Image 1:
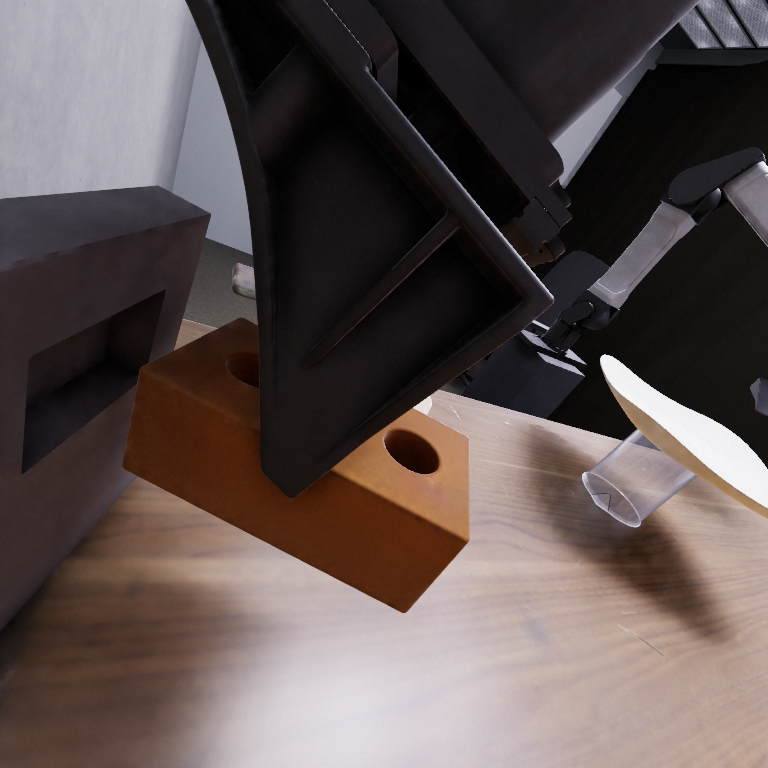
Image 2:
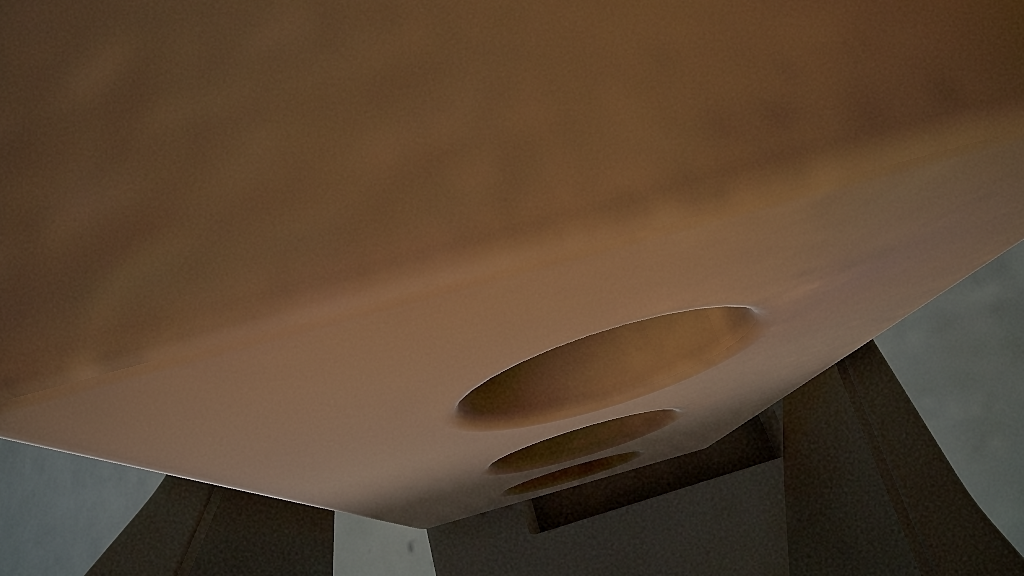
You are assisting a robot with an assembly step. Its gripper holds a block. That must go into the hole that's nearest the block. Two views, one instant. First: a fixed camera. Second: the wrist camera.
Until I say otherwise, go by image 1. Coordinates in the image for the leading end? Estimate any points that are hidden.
[186, 383]
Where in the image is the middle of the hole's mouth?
[102, 370]
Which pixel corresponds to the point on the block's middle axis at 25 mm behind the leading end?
[250, 416]
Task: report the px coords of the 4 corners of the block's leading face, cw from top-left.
[136, 367], [241, 315], [217, 392], [118, 467]
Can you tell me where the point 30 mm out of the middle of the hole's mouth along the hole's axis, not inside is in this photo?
[198, 412]
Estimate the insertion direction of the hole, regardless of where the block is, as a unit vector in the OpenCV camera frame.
[-0.88, -0.44, -0.17]
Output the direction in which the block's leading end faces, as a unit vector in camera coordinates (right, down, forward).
[-0.88, -0.47, -0.02]
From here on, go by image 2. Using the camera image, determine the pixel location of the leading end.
[536, 385]
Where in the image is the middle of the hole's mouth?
[626, 401]
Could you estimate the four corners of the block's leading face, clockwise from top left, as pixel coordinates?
[378, 328], [637, 258], [709, 447], [419, 531]
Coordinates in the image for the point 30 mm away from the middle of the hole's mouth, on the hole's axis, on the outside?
[619, 363]
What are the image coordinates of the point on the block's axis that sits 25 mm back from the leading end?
[535, 346]
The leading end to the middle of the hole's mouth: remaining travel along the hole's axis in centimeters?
1.90 cm
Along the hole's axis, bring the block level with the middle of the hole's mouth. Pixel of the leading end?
[550, 406]
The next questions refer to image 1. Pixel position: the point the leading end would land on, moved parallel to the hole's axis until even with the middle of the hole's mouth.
[132, 358]
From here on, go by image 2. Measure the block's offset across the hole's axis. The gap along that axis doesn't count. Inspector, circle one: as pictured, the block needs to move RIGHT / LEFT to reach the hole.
Right
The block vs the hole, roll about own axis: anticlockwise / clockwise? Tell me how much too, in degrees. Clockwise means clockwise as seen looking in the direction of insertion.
1° clockwise
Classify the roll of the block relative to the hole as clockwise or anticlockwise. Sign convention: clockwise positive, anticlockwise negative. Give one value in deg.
1
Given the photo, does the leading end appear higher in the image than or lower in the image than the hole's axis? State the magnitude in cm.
0.03 cm lower
